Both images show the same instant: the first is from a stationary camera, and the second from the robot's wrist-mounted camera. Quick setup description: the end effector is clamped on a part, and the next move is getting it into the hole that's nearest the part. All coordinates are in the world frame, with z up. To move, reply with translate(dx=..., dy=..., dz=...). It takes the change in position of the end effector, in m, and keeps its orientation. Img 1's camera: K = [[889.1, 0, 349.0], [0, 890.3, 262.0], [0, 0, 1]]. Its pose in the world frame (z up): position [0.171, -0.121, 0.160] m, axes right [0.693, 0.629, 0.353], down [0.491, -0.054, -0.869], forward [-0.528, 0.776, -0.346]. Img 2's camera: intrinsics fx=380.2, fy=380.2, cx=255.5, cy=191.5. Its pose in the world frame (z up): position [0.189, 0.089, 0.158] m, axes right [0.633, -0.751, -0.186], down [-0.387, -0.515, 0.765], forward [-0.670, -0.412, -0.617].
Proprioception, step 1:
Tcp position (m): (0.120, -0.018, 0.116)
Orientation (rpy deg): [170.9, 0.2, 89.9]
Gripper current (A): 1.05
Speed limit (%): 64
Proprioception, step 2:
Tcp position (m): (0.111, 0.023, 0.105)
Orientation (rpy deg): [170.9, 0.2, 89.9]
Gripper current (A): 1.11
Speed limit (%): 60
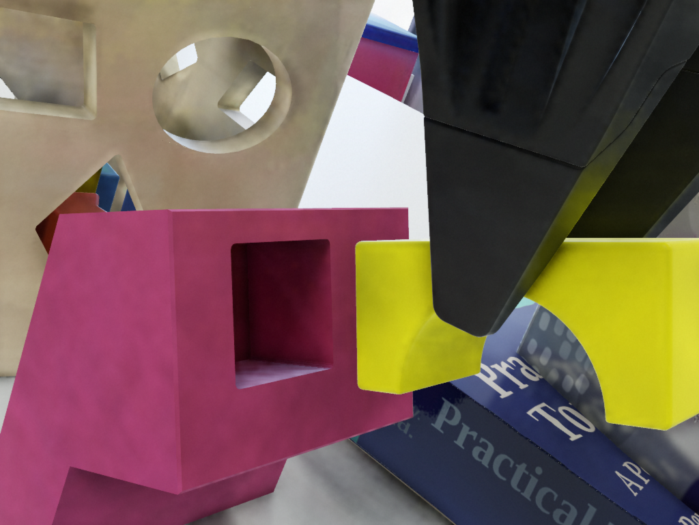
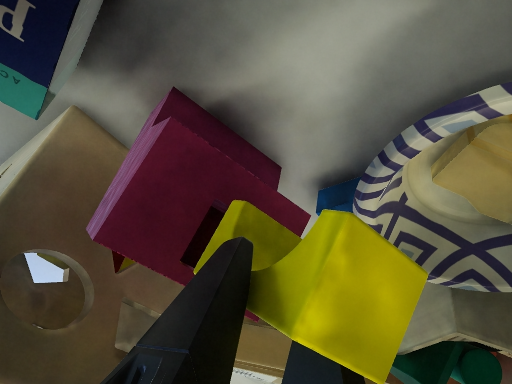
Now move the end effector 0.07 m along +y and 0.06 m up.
translate(dx=0.000, dy=0.070, dz=0.060)
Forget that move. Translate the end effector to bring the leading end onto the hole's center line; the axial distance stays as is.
translate(dx=0.000, dy=-0.005, dz=-0.001)
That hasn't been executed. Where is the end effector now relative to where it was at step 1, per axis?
(-0.009, 0.041, -0.011)
